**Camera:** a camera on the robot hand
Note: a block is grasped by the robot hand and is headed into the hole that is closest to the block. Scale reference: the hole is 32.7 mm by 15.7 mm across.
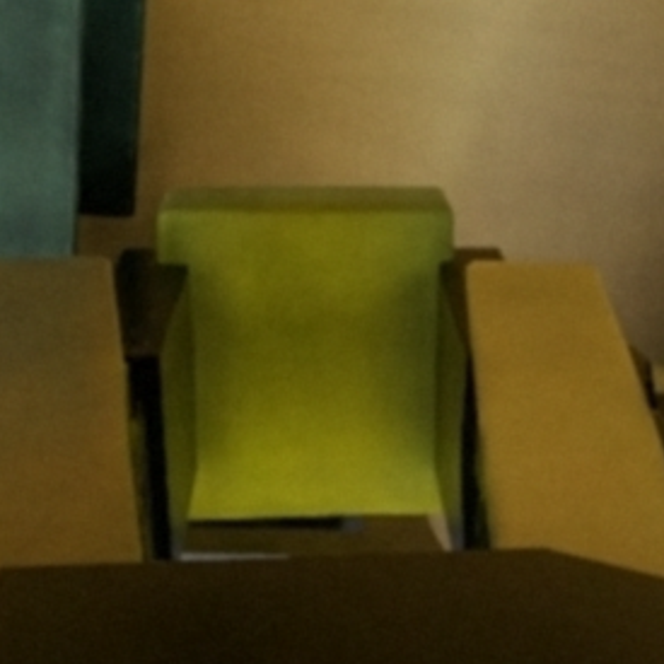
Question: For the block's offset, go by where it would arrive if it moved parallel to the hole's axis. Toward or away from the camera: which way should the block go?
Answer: Away from the camera

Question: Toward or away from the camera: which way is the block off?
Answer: Toward the camera

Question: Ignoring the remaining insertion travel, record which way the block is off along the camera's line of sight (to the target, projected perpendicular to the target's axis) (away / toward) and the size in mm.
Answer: Toward, 10.1 mm

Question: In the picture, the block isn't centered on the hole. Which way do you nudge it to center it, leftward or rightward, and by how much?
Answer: Leftward, 10.2 mm

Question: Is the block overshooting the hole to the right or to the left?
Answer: right

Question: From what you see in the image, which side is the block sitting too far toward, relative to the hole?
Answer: The right

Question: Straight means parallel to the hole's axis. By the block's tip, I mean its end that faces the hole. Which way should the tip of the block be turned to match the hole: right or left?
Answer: Left

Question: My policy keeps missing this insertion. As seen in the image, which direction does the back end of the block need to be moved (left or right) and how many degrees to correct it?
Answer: Right, 5 degrees

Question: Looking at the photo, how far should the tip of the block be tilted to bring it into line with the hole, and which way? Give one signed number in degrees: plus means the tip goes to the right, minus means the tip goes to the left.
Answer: -5°

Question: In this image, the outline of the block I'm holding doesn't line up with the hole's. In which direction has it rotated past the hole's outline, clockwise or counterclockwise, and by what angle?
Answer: Clockwise, 8°.

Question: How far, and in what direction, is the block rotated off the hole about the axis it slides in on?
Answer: 8 degrees clockwise

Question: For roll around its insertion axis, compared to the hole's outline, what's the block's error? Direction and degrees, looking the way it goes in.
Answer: Clockwise 8°
